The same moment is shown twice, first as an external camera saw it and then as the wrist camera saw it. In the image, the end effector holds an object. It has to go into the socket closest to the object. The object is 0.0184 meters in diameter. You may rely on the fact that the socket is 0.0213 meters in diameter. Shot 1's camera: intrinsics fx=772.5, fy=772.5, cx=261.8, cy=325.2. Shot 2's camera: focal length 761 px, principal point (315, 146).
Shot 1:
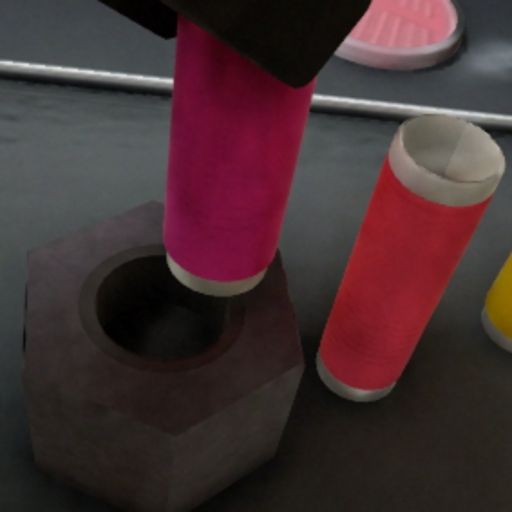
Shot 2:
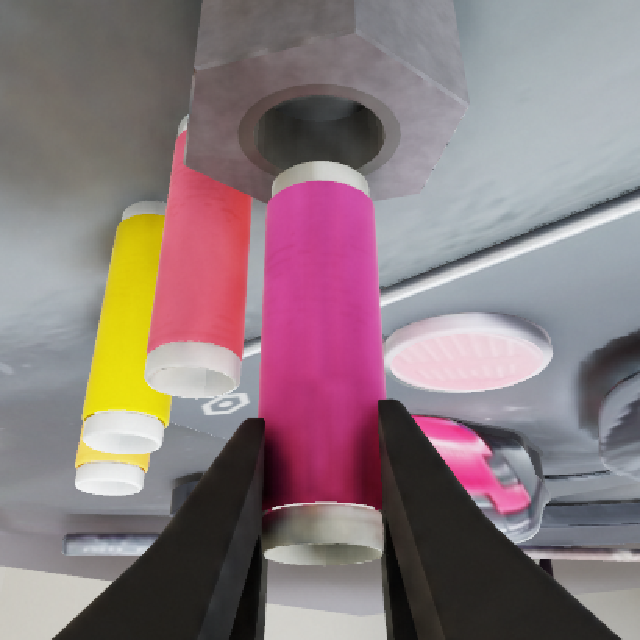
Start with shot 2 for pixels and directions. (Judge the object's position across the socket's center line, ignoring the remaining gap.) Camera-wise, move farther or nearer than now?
Nearer
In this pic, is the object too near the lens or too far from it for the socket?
Too far
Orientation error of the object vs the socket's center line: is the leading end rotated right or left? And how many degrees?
0°
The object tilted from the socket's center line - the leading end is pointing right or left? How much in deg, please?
0°
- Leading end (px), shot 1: (217, 259)
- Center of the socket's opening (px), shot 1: (163, 304)
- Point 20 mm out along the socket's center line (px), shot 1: (171, 213)
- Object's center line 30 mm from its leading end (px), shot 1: (239, 110)
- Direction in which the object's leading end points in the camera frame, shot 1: [-0.15, 0.61, 0.77]
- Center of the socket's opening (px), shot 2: (319, 138)
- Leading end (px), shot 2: (320, 188)
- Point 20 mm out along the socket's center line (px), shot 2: (319, 246)
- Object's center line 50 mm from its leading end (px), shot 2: (323, 493)
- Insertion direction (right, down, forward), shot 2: [0.00, -0.79, 0.61]
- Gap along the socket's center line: 0.9 mm
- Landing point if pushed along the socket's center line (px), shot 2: (320, 183)
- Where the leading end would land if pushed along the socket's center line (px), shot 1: (216, 263)
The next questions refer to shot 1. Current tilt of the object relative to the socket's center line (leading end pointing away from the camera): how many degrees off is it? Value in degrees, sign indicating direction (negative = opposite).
0
